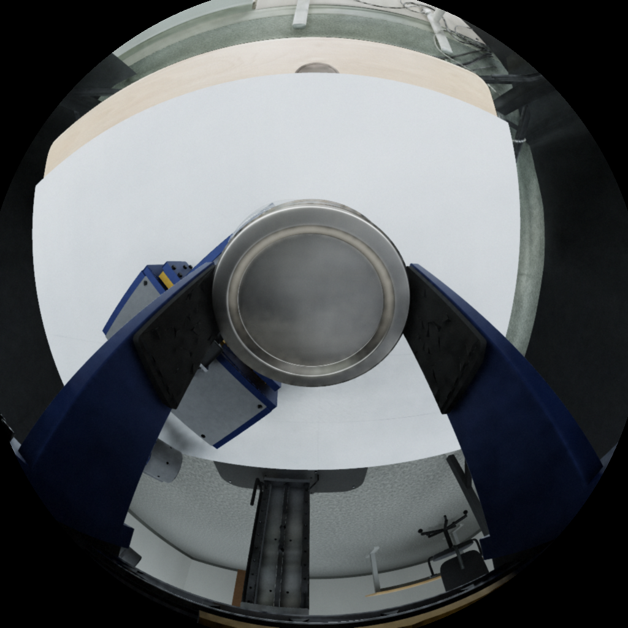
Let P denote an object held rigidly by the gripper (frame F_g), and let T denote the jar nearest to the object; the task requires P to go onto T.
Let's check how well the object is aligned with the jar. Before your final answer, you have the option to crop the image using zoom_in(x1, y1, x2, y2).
zoom_in(170, 130, 500, 460)
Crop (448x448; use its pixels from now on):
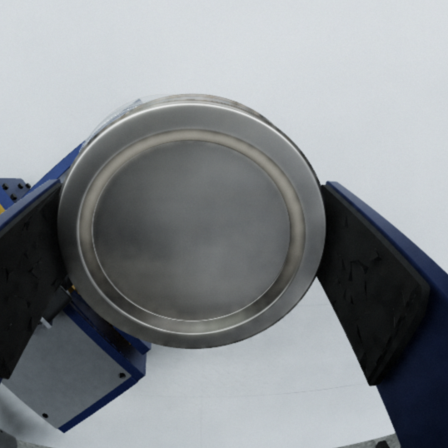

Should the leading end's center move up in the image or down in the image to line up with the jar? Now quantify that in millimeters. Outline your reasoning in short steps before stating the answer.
Leading end at [192, 217], jar at [155, 188]
Gap along the axis ≈ 10.2 mm
Pushed straight on, it lands at [192, 212]
Its miss has a component of 23.5 px down in the image
Scale that way ≈ 2.96 px/mm
Offset = 23.5 / 2.96 = 7.9 mm
So: Up, 7.9 mm

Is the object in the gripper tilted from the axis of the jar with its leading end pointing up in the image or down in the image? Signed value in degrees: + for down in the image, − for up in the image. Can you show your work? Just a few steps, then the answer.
Leading end at [192, 217]
20 mm back along its center line: [190, 248]
If it were straight, that would be at [191, 233]
The difference has a component of 15.3 px down in the image
At about 3.97 px/mm, that's 15.3 / 3.97 = 3.9 mm
Its back end leans asin(3.9 / 20) = 11° that way, so its leading end points up in the image
So: -11

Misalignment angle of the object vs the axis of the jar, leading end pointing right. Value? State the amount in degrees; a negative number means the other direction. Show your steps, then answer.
Leading end at [192, 217]
20 mm back along its center line: [190, 248]
If it were straight, that would be at [191, 233]
The difference has a component of 1.1 px left
At about 4.11 px/mm, that's 1.1 / 4.11 = 0.3 mm
Its back end leans asin(0.3 / 20) = 1° that way, so its leading end points right
So: 1

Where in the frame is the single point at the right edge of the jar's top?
[246, 189]

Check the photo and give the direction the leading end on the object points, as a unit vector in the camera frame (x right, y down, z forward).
[0.01, -0.47, 0.88]

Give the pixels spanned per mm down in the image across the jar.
3.0

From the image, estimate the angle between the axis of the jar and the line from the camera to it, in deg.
9°
